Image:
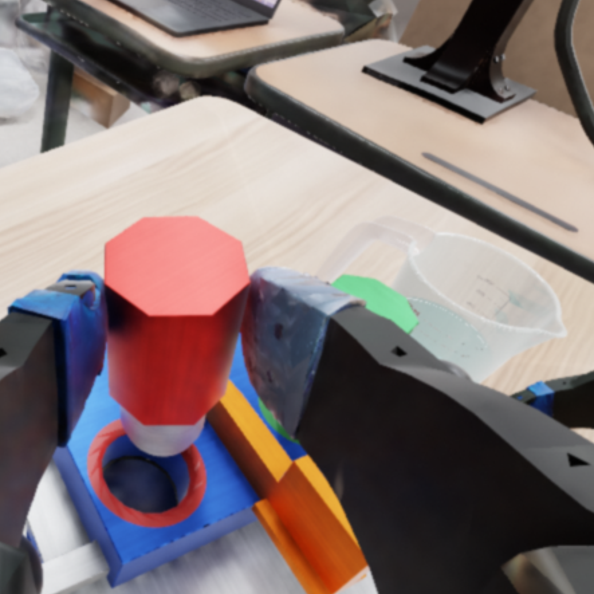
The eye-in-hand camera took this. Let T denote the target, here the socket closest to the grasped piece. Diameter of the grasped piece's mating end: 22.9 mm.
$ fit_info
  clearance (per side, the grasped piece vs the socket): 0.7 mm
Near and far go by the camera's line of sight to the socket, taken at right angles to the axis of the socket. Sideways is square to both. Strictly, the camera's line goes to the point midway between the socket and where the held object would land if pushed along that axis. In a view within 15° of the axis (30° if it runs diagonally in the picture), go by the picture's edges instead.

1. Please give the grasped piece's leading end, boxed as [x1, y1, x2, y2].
[123, 390, 199, 458]
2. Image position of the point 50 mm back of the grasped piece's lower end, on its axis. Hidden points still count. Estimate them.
(171, 306)
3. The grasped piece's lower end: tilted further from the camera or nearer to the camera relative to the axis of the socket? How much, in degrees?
further, 8°
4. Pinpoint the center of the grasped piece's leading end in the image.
(161, 423)
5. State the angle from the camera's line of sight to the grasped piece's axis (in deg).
29°
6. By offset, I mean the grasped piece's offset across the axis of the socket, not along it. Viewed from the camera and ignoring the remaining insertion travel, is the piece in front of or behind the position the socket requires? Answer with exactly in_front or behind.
behind
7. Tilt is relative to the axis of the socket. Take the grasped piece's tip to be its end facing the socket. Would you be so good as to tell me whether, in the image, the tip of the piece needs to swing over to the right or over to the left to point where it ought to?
It needs to swing 8° over to the left.
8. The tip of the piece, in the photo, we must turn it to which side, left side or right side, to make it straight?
left
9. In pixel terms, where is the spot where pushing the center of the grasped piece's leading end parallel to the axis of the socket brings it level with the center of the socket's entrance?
(157, 433)
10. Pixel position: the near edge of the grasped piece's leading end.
(149, 455)
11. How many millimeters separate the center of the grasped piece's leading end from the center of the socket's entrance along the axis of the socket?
5.4 mm
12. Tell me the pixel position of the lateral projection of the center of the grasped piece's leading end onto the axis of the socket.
(151, 456)
